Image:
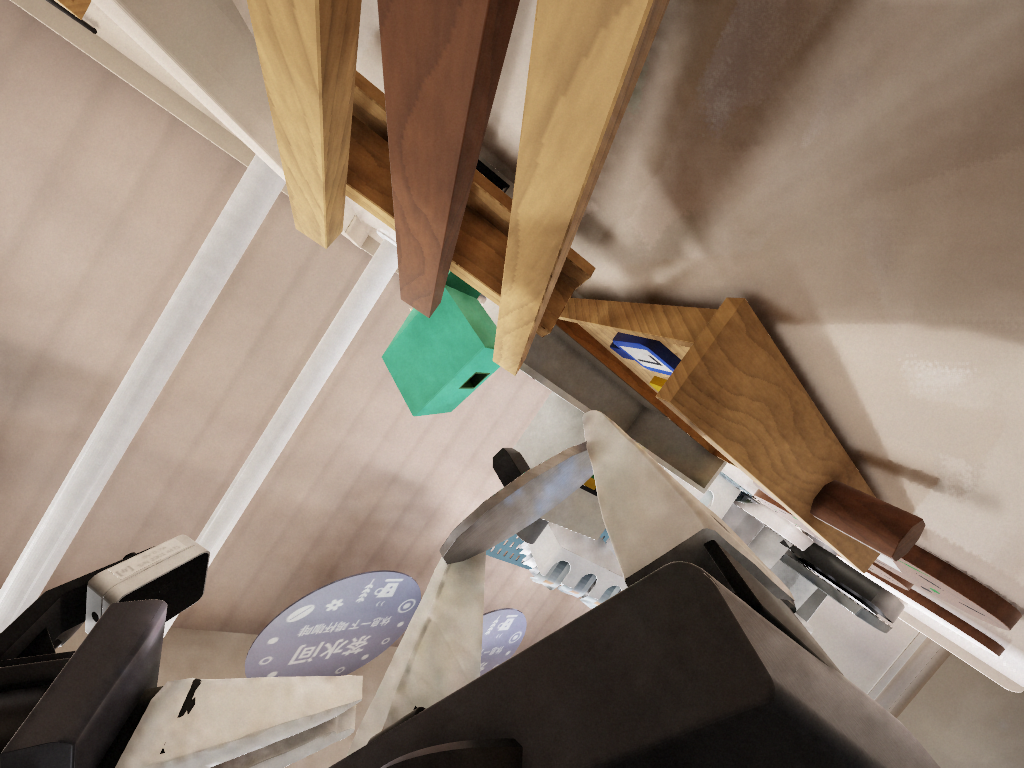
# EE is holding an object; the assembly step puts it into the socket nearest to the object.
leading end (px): (502, 452)
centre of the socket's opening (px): (474, 380)
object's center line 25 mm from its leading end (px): (533, 503)
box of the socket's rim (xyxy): [460, 373, 488, 387]
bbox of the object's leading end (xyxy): [490, 446, 513, 458]
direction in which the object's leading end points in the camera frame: [-0.51, -0.70, 0.50]
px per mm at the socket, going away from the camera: 0.8
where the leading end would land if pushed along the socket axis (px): (462, 388)
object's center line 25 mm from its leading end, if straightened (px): (533, 504)

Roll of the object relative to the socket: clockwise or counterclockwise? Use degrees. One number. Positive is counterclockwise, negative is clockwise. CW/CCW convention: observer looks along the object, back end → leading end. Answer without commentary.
-3

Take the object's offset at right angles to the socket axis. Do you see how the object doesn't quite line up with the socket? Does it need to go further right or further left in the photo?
It needs to go further right.

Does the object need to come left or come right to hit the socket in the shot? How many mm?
Right, 6.6 mm

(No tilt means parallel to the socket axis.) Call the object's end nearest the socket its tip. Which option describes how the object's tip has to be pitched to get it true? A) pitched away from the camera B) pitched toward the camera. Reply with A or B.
B

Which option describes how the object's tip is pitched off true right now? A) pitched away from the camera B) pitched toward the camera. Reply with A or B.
A
